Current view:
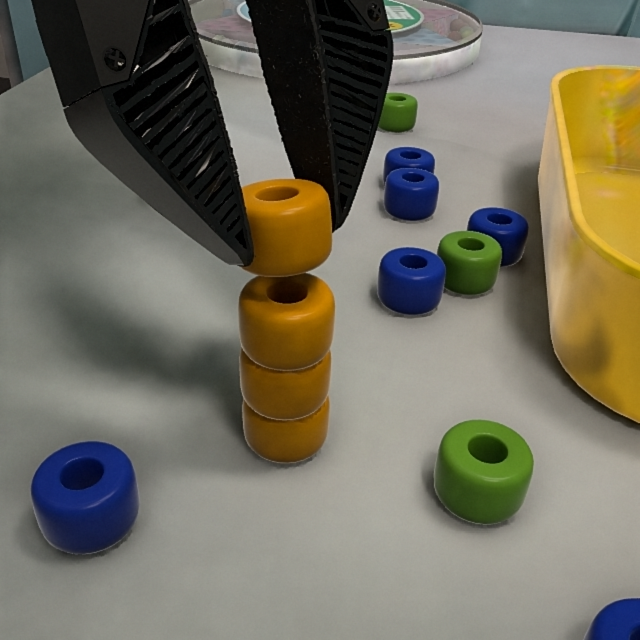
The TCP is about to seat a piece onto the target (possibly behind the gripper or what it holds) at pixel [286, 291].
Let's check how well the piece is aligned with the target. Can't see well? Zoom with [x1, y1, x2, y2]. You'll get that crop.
[220, 190, 400, 370]
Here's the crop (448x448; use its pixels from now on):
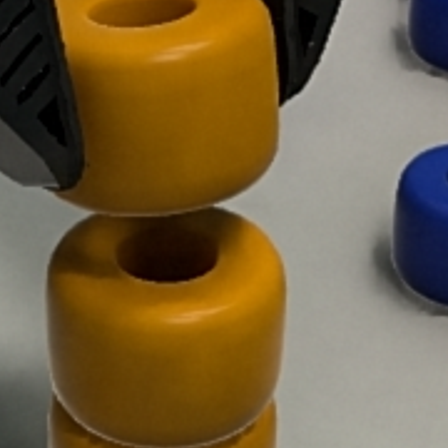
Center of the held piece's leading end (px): (157, 169)
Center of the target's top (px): (166, 252)
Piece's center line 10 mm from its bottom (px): (149, 86)
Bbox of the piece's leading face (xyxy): [40, 122, 275, 223]
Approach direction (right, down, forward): [-0.04, 0.82, 0.58]

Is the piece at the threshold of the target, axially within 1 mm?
No
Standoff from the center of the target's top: 0.98 cm
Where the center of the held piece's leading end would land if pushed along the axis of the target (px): (157, 243)
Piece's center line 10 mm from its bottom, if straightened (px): (158, 90)

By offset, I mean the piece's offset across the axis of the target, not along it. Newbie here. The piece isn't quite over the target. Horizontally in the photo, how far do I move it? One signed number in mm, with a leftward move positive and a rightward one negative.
-1.1 mm

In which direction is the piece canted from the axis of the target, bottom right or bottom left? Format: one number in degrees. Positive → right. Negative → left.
6

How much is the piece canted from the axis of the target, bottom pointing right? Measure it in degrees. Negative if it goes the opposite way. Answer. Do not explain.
6

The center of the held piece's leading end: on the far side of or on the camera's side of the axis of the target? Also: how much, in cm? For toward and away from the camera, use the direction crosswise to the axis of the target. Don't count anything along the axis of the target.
0.20 cm to the far side

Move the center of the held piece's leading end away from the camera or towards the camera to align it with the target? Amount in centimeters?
0.20 cm towards

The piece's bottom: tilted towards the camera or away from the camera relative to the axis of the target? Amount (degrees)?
6 deg towards

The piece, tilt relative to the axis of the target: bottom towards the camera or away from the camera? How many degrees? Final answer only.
6 deg towards
